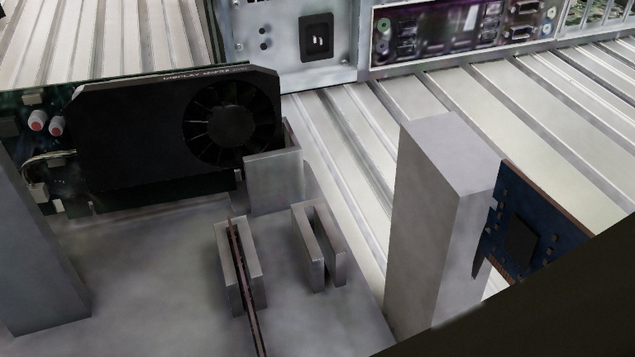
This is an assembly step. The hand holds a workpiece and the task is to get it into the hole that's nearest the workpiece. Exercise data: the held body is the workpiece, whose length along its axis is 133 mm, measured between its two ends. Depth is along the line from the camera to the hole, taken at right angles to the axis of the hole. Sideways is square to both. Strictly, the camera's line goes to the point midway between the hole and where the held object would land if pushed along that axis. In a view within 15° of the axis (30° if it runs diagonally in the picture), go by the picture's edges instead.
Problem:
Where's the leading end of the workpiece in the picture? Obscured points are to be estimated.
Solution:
(491, 208)
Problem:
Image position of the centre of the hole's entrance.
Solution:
(482, 248)
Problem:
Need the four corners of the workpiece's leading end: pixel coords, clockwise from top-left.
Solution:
(501, 159), (505, 158), (483, 248), (479, 250)
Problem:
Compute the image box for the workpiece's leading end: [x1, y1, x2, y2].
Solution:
[479, 158, 505, 250]
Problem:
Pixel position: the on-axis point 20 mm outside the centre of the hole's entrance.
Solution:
(526, 305)
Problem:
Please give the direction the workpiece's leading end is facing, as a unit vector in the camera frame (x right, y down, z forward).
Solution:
[-0.35, -0.58, 0.74]
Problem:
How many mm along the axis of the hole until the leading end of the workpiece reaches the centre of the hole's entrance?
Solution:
4.1 mm
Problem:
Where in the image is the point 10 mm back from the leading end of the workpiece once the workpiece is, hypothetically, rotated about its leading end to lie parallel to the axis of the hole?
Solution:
(516, 236)
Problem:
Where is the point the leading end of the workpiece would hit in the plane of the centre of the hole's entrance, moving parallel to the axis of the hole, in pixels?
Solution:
(482, 197)
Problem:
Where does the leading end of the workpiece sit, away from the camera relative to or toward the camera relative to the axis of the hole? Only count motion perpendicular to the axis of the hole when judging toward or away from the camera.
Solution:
toward
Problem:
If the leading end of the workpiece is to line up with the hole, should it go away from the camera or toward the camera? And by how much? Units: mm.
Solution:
20.5 mm away
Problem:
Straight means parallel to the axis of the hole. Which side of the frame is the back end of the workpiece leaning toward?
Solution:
Right
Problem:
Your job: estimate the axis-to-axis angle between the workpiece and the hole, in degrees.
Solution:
3
